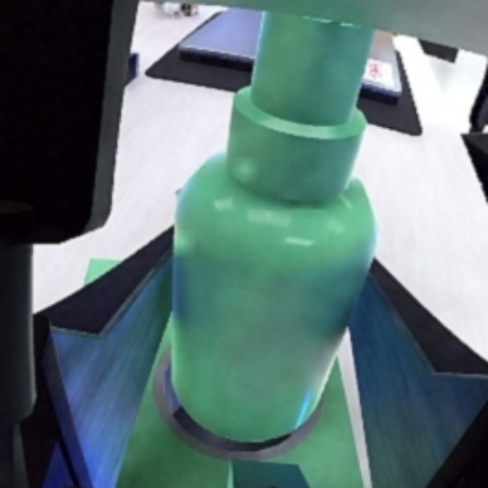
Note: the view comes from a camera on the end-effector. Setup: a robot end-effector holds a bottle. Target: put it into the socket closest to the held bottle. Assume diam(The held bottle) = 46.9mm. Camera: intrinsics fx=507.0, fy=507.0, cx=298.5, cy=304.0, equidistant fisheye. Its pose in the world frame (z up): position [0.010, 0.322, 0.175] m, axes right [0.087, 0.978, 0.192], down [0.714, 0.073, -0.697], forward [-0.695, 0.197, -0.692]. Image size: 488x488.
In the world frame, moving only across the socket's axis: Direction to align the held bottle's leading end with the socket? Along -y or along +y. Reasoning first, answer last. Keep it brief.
Move right ≈ -2.0 mm, along [0.16, 0.99, 0.00]
Move to the far side ≈ -0.6 mm, along [-0.99, 0.16, 0.00]
y: -2.0 × 0.99 + -0.6 × 0.16 = -2.1 mm
Answer: -y
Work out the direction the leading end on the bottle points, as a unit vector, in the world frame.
[0.01, 0.00, -1.00]
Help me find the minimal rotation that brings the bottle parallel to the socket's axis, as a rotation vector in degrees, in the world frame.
[0, 0, 0]
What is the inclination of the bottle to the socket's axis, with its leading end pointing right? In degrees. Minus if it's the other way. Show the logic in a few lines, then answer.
Leading end at (246, 380)
50 mm back along its center line: (269, 260)
If it were straight, that would be at (270, 260)
The difference has a component of 0.8 px left
At about 4.05 px/mm, that's 0.8 / 4.05 = 0.2 mm
Its top leans asin(0.2 / 50) = 0° that way
Answer: 0
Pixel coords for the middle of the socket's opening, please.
(238, 385)
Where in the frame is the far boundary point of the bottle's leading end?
(255, 327)
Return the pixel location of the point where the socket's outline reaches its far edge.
(249, 330)
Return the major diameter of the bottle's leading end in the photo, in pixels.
145
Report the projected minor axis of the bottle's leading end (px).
115
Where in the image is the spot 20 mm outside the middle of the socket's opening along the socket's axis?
(245, 345)
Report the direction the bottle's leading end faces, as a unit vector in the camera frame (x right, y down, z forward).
[-0.19, 0.70, 0.69]
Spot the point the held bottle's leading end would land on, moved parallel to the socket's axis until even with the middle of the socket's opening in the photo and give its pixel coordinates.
(245, 385)
